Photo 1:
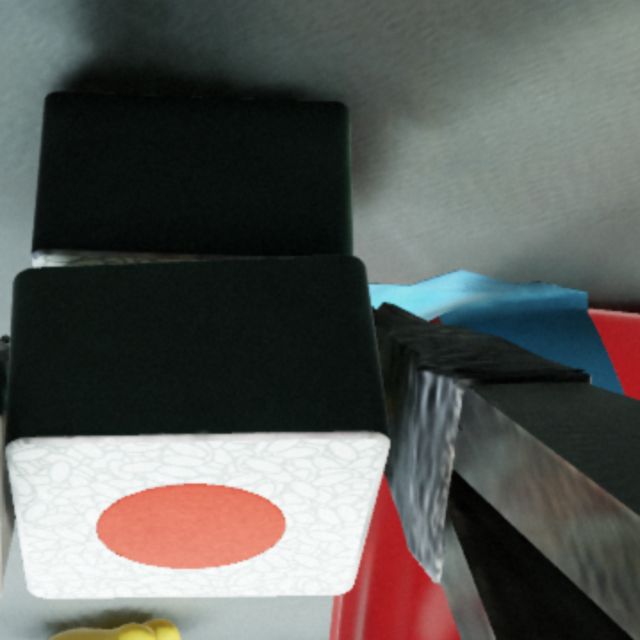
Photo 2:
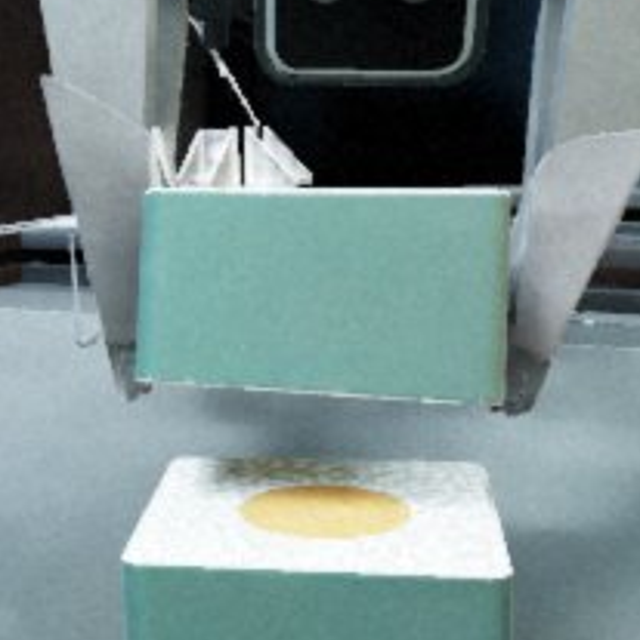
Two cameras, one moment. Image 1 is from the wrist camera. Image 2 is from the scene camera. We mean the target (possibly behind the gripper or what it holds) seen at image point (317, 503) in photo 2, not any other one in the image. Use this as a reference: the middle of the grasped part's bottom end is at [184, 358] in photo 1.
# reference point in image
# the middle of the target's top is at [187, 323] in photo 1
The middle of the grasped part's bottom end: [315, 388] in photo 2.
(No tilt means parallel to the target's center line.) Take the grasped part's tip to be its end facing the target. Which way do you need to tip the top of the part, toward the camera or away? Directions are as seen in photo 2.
toward
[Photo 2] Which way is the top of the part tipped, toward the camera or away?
away
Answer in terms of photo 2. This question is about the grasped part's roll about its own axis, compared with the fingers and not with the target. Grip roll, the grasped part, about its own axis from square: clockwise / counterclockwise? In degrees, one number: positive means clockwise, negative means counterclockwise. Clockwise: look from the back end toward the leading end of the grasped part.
0
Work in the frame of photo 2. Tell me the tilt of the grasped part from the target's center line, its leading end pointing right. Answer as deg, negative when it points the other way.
-5
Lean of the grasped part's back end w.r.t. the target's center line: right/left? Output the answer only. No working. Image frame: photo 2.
right
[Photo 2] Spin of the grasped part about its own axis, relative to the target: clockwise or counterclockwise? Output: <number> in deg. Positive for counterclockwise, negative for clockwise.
+1
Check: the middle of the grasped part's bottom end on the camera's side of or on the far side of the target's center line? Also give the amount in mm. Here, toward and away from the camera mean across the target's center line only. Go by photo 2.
12.5 mm to the far side
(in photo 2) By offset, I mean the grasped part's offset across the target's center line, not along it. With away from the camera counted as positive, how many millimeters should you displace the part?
-12.5 mm
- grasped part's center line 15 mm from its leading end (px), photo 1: [191, 474]
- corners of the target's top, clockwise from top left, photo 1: [27, 249], [358, 262], [317, 384], [48, 374]
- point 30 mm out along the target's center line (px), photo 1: [180, 559]
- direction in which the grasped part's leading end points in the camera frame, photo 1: [-0.04, -0.82, 0.57]
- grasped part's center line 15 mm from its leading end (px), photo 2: [323, 259]
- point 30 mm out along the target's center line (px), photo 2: [310, 227]
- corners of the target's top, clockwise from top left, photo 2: [171, 455], [486, 459], [517, 571], [114, 557]
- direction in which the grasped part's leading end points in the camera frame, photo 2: [-0.06, 1.00, -0.02]
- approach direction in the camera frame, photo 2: [0.06, 0.99, 0.14]
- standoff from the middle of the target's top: 9.9 mm
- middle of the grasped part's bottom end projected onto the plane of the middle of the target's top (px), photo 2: [317, 471]
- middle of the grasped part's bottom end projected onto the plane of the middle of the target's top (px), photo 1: [186, 279]
